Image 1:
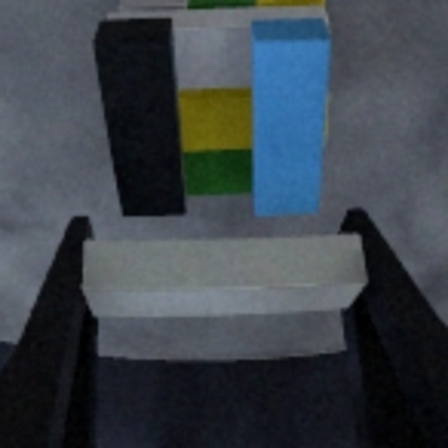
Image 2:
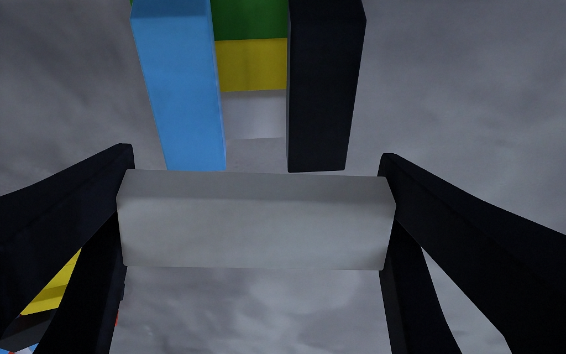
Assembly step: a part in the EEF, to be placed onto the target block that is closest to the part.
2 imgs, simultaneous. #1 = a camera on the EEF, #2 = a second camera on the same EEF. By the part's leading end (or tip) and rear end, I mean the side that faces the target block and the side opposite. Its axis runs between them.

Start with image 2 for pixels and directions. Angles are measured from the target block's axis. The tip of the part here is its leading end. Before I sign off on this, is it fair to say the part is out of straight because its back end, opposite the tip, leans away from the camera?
No
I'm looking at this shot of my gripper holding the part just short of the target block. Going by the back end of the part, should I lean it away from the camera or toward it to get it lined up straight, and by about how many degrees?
Away from the camera, 19.7°
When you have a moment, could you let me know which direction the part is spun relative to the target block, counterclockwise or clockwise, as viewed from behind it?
Clockwise
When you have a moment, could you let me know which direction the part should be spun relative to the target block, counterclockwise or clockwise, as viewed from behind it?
Counterclockwise
